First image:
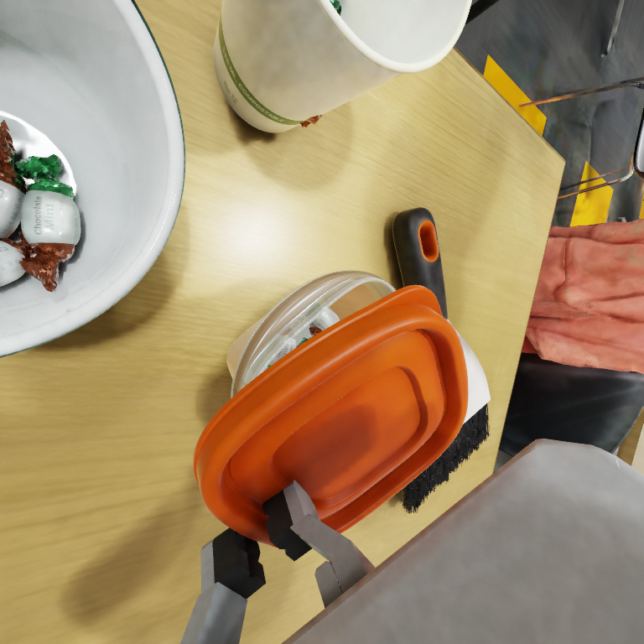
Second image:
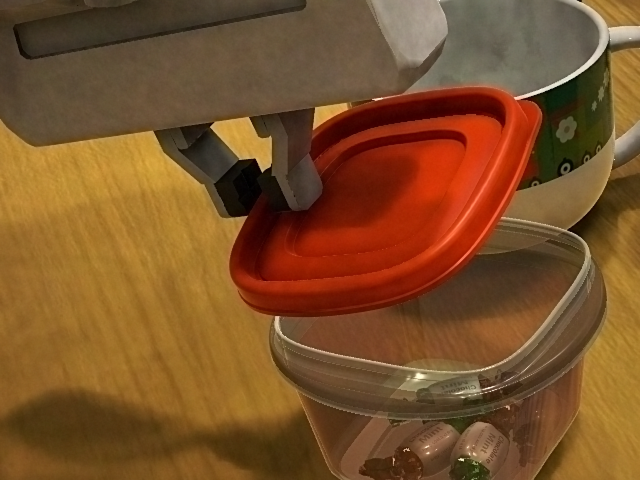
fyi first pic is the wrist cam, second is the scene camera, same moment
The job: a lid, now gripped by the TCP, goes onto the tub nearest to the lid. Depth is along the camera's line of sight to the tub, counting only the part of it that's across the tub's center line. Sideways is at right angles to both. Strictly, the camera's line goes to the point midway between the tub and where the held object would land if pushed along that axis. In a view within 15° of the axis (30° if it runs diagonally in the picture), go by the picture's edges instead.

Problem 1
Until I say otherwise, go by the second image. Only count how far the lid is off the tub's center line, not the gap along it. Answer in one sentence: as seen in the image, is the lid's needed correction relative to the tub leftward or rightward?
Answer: Its needed correction is rightward.
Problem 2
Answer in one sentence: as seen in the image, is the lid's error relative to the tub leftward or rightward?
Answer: Its error is leftward.
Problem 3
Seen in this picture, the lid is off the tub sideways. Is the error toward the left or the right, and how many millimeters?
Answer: Toward the left, 10.8 mm
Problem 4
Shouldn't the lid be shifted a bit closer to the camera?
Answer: Yes
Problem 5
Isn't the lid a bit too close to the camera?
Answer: No
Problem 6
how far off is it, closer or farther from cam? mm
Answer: farther, 21.5 mm
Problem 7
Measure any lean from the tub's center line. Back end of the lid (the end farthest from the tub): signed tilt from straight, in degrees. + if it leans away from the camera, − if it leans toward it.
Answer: -4°
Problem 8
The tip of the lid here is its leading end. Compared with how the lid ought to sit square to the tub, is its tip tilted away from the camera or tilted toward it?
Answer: Away from the camera
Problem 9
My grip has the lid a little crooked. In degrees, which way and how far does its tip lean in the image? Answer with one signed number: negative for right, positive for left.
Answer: -19°
